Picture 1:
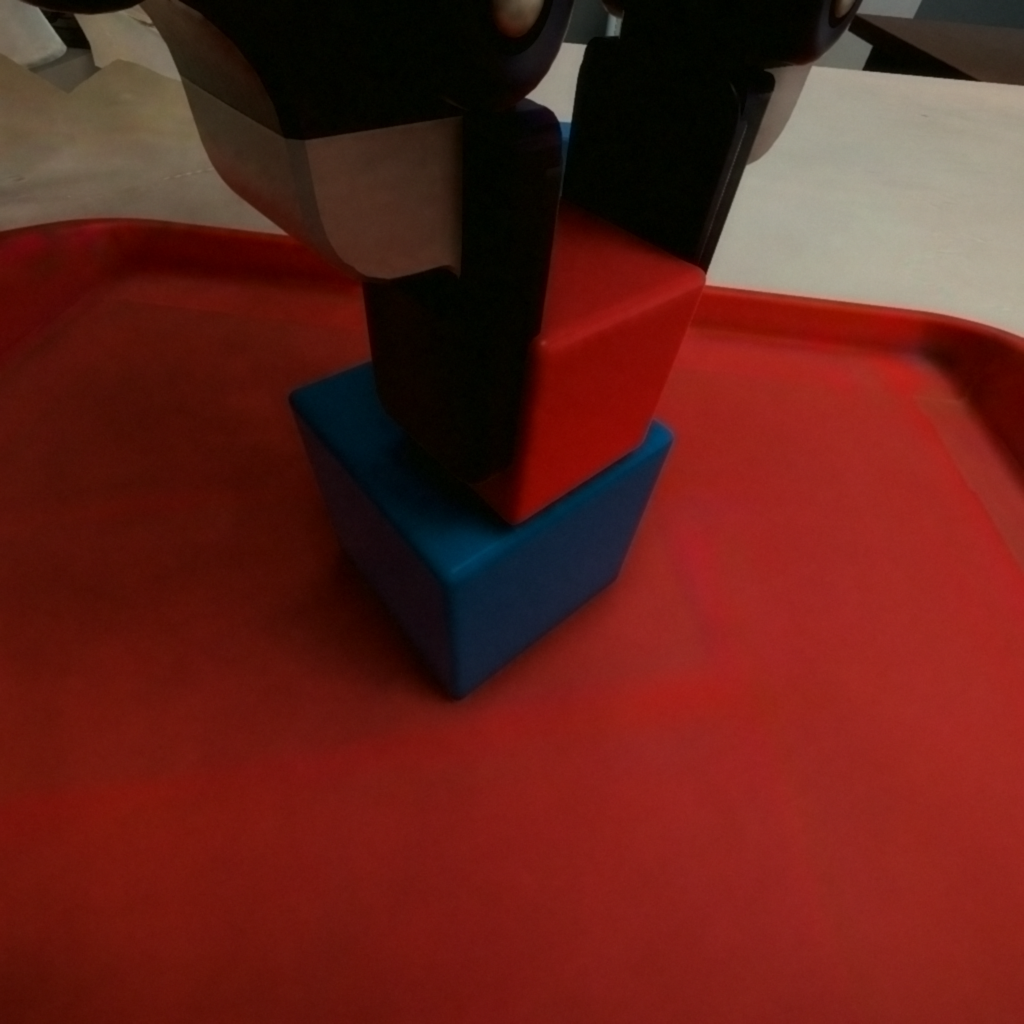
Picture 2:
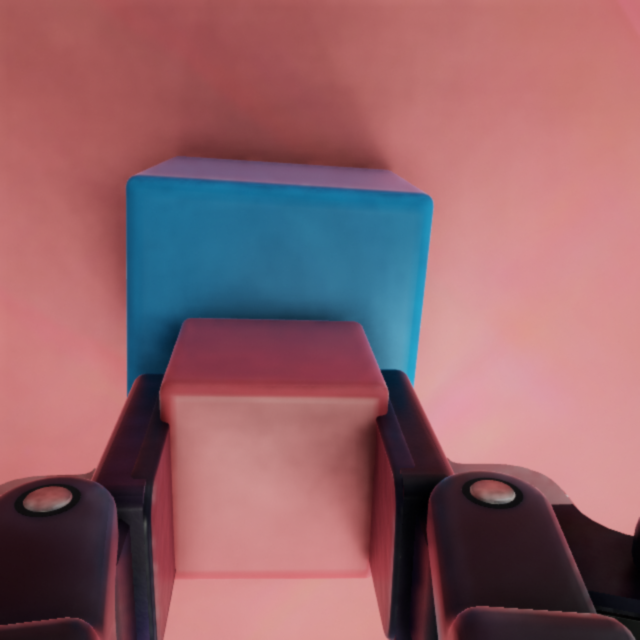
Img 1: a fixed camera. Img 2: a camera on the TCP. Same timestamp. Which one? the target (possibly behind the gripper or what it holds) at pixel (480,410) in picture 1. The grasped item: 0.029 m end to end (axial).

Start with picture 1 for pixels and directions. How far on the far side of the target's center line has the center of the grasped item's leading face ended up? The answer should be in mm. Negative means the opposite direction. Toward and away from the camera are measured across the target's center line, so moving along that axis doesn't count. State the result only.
-7.8
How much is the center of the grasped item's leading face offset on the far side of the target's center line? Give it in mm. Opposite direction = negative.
-7.8
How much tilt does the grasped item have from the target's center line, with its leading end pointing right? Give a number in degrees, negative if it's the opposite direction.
-2
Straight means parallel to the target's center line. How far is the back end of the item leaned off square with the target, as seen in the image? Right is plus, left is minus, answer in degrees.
2°
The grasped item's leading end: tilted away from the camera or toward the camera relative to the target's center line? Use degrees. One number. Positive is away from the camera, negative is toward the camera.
0
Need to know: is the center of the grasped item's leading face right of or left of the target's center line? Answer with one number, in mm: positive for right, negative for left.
+6.9
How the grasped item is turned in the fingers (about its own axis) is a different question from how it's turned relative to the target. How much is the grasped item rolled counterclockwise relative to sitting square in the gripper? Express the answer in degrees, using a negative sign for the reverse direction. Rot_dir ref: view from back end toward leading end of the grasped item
-1
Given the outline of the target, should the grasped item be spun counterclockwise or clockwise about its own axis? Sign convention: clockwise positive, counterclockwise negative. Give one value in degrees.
+1
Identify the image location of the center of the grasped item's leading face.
(520, 431)
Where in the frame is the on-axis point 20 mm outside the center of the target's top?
(481, 303)
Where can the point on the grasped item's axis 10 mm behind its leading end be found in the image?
(527, 381)
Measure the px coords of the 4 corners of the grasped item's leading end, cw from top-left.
(393, 417), (525, 358), (644, 446), (511, 532)
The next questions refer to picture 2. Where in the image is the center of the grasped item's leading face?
(271, 399)
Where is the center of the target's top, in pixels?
(274, 335)
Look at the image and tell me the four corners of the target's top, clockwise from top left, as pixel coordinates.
(123, 176), (436, 196), (405, 475), (125, 463)
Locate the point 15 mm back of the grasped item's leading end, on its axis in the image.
(272, 440)
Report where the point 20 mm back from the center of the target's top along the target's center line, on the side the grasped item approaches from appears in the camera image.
(271, 378)
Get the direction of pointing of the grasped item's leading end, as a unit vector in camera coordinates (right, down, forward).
[-0.07, -0.30, 0.95]
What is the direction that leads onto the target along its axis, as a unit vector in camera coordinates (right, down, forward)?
[-0.04, -0.28, 0.96]
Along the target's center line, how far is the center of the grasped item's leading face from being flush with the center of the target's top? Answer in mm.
2.6 mm
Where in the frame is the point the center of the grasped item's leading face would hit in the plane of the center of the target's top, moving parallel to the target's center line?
(271, 393)
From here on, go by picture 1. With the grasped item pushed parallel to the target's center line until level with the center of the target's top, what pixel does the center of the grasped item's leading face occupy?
(518, 443)
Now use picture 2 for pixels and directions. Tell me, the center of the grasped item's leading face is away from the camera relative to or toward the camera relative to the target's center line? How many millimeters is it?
Away, 10.4 mm
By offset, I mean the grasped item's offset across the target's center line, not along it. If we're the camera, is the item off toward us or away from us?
away from us
